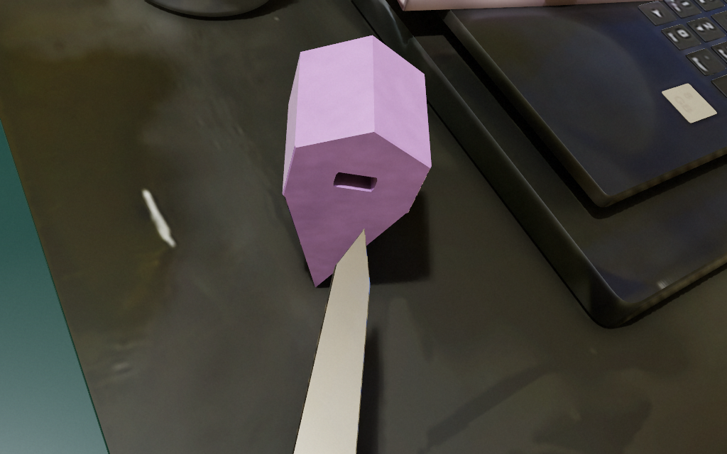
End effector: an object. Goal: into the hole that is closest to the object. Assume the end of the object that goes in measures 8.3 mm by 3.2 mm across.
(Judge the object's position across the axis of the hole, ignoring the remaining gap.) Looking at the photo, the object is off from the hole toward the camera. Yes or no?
Yes

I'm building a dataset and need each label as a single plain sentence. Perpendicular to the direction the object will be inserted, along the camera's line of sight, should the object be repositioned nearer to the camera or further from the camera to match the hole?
It should be repositioned further from the camera.

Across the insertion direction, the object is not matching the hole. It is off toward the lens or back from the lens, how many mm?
Toward the lens, 3.2 mm.

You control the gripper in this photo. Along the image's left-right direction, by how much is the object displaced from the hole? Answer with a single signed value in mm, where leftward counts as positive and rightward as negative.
-2.1 mm

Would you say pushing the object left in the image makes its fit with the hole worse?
No

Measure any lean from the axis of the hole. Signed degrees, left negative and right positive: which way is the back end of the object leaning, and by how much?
-12°

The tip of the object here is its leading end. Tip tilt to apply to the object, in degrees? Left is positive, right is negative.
+12°

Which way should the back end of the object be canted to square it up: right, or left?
It should be canted right.
